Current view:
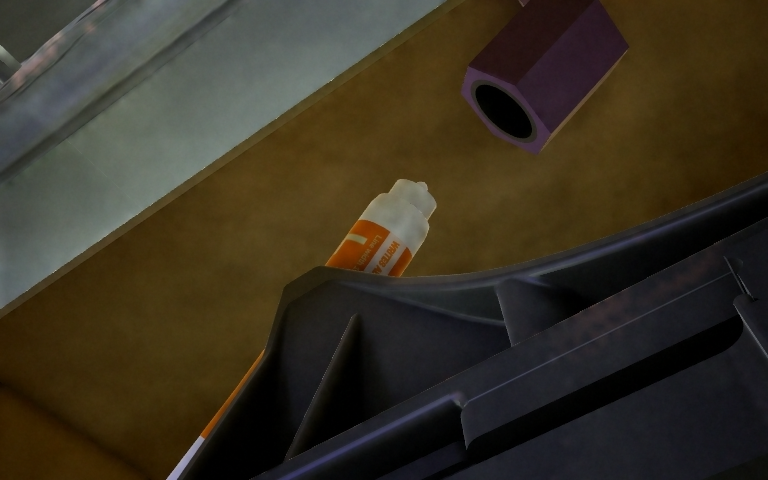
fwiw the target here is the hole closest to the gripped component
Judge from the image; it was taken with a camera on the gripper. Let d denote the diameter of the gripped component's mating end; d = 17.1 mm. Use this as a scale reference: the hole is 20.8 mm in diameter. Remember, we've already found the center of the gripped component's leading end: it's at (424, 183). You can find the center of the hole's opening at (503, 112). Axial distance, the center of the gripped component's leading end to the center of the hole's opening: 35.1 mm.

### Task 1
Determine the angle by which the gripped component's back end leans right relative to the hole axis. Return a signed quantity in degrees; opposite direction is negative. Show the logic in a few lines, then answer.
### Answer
Leading end at (424, 183)
20 mm back along its center line: (383, 241)
If it were straight, that would be at (373, 237)
The difference has a component of 10.0 px right
At about 3.87 px/mm, that's 10.0 / 3.87 = 2.6 mm
Its back end leans asin(2.6 / 20) = 7° that way, so its leading end points left
Final answer: 7
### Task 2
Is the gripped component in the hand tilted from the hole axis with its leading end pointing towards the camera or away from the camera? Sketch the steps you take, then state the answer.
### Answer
Leading end at (424, 183)
20 mm back along its center line: (383, 241)
If it were straight, that would be at (373, 237)
The difference has a component of 2.2 px towards the camera
At about 0.7 px/mm, that's 2.2 / 0.7 = 3.1 mm
Its back end leans asin(3.1 / 20) = 9° that way, so its leading end points away from the camera
Final answer: away
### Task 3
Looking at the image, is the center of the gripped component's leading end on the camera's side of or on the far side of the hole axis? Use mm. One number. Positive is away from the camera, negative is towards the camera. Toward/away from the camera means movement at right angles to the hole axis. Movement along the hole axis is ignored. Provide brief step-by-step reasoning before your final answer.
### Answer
Leading end at (424, 183), hole at (503, 112)
Gap along the axis ≈ 35.1 mm
Pushed straight in, it lands at (508, 93)
Its miss has a component of 17.0 px towards the camera
Scale that way ≈ 1.56 px/mm
Offset = 17.0 / 1.56 = 10.9 mm
Final answer: -10.9
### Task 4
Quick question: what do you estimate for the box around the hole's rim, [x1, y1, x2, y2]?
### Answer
[475, 84, 531, 138]
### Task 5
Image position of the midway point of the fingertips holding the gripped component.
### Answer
(327, 297)
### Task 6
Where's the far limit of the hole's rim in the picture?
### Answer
(493, 122)
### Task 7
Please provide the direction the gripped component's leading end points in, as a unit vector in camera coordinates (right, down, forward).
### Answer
[0.54, -0.77, 0.33]
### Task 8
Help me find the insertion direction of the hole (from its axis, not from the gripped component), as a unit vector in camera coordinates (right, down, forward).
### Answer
[0.67, -0.72, 0.19]
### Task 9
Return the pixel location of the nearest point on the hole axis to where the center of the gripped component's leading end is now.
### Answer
(423, 197)
